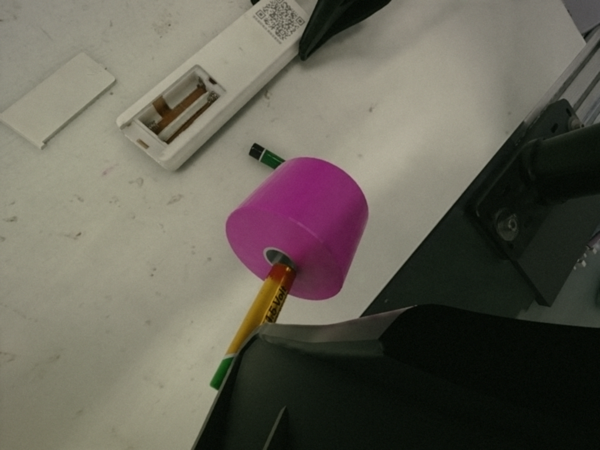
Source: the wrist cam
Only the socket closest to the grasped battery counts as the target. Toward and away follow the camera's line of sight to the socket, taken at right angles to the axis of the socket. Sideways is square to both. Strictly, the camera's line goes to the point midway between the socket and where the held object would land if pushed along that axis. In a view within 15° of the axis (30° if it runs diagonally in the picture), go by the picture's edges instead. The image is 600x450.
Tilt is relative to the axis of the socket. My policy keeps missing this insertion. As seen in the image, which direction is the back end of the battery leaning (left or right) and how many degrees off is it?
Right, 5 degrees
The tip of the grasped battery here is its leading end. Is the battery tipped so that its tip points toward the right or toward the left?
Its tip points toward the left.
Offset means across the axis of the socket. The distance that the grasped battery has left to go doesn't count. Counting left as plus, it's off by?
-3.9 mm
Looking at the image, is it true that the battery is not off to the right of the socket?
No
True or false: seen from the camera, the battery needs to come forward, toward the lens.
True
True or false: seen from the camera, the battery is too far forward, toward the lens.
False
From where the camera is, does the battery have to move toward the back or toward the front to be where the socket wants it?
front
